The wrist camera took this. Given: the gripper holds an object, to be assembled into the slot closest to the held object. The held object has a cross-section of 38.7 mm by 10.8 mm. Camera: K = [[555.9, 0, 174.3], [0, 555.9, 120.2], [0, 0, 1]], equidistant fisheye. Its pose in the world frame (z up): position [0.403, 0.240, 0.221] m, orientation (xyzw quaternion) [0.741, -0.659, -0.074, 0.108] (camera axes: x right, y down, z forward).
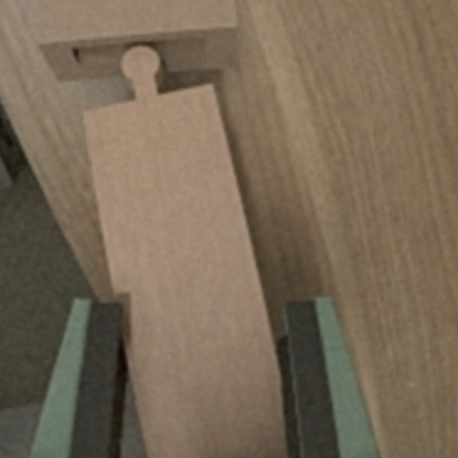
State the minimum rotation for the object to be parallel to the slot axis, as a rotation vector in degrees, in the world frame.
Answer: [-3, -2, -6]

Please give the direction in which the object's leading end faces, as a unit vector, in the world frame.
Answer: [0.78, 0.28, -0.56]

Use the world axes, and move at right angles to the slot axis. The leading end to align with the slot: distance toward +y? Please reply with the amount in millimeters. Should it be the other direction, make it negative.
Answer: -0.3

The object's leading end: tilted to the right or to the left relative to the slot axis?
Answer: Left

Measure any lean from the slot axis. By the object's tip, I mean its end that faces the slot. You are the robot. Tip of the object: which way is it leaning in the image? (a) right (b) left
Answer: b
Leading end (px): (139, 53)
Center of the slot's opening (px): (140, 51)
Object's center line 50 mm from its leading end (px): (171, 211)
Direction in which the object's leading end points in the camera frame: [-0.20, -0.92, 0.33]

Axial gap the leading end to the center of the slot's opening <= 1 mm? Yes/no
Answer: Yes
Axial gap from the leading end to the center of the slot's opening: 0.9 mm
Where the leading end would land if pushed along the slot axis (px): (139, 50)
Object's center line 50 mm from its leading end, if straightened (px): (150, 214)
